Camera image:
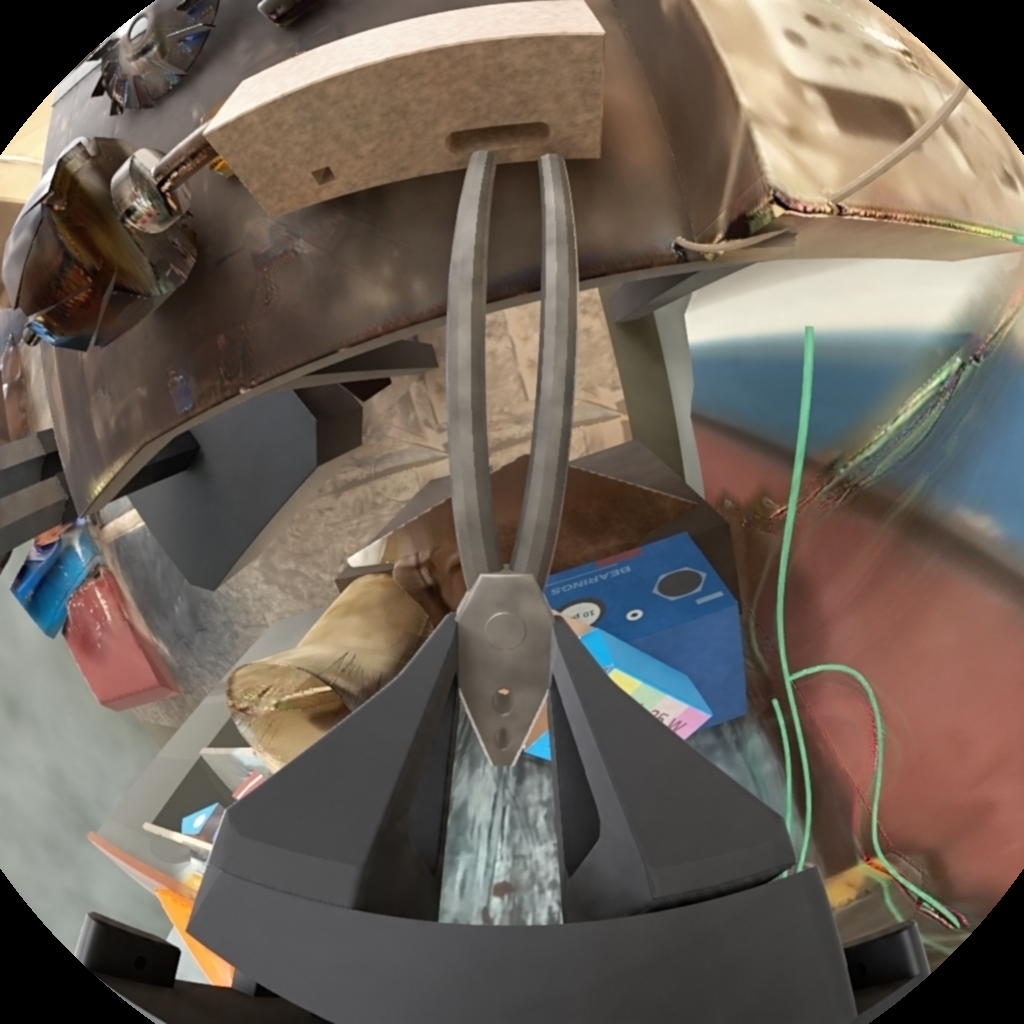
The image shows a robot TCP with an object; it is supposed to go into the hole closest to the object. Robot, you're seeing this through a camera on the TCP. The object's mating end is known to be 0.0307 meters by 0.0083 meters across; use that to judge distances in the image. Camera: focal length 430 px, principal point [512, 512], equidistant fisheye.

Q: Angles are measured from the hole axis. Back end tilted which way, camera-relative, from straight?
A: Away from the camera.

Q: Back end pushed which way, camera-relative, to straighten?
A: Toward the camera.

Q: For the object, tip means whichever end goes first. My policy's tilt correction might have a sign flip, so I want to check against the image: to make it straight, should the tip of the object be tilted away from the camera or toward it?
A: The tip should be tilted away from the camera.

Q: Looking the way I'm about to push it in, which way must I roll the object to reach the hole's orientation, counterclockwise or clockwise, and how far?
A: Counterclockwise, 8°.

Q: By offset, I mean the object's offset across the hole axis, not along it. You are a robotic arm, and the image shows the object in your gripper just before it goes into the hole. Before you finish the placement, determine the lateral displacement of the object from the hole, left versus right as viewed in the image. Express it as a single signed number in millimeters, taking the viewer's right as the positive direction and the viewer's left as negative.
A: +5 mm

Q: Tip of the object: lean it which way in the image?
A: Left

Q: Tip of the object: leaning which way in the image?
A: Right

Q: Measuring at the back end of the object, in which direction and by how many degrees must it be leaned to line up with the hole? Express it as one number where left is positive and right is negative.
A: -4°
